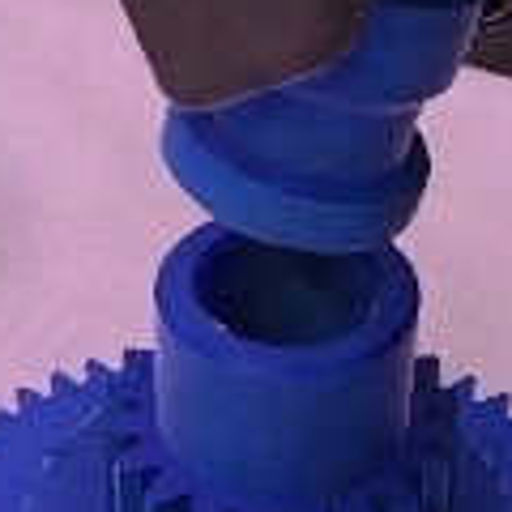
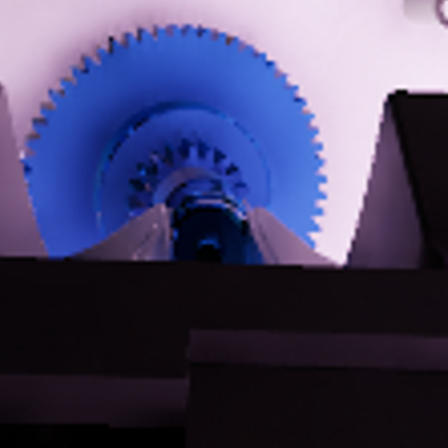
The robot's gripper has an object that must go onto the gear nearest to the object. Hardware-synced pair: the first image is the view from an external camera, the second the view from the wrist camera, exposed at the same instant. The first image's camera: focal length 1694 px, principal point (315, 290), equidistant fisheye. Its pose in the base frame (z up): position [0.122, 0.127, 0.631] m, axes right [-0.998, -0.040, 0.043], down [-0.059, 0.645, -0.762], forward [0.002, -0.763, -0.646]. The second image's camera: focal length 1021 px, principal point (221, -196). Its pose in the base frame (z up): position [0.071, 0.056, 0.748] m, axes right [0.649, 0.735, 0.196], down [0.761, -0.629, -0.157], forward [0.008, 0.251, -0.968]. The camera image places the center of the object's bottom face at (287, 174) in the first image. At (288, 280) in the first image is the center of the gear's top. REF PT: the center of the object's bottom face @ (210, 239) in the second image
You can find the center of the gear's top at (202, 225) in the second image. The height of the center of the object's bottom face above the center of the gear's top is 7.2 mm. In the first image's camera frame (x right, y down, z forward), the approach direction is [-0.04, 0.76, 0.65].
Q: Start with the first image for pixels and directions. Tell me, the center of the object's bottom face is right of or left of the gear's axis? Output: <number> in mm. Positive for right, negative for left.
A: -0.3
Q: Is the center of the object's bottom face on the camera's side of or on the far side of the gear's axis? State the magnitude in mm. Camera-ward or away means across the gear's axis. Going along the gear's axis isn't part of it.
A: 0.4 mm to the far side
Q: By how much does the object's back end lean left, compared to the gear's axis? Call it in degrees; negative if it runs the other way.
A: -13
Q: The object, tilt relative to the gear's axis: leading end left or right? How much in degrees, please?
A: 13° left
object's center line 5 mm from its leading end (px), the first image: (313, 97)
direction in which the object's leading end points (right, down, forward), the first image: [-0.28, 0.77, 0.58]
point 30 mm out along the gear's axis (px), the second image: (240, 277)
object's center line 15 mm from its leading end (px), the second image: (208, 251)
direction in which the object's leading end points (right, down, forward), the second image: [0.01, 0.29, 0.96]
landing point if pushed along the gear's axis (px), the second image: (202, 228)
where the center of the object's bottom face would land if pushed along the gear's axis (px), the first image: (283, 276)
